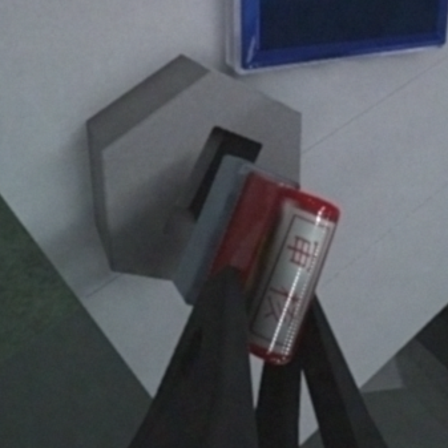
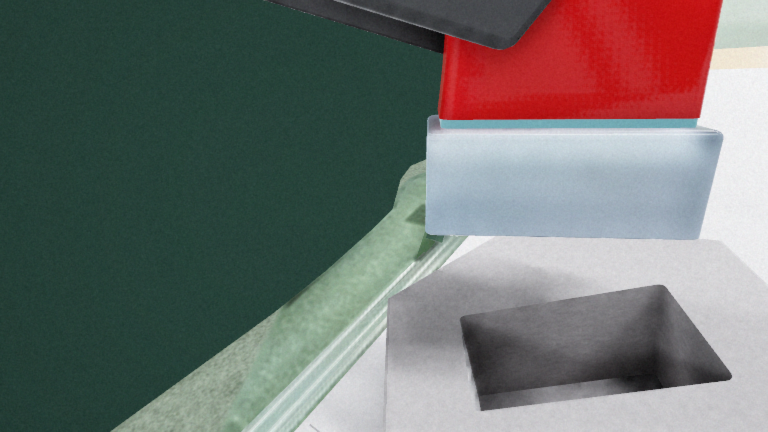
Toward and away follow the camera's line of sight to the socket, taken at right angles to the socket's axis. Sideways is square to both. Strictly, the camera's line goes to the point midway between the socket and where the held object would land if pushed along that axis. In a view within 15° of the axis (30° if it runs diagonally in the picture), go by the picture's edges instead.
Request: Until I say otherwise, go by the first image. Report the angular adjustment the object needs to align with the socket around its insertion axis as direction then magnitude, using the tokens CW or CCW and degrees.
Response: CCW 2
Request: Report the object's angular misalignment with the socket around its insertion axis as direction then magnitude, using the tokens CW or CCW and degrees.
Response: CW 2
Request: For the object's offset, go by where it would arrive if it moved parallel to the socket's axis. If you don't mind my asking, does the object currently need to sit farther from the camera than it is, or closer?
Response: farther
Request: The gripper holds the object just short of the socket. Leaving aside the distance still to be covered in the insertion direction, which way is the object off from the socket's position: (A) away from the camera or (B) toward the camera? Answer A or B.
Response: B
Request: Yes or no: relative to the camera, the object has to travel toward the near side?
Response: No
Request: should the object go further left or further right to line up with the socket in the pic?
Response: further right
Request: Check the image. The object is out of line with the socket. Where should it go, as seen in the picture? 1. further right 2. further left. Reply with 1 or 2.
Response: 1
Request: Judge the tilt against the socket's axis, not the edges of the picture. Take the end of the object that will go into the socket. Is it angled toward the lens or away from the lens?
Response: Away from the lens
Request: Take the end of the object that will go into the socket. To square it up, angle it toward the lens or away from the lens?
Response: Toward the lens
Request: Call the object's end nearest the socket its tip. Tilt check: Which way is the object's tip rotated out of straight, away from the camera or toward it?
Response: The tip is rotated 17° away from the camera.
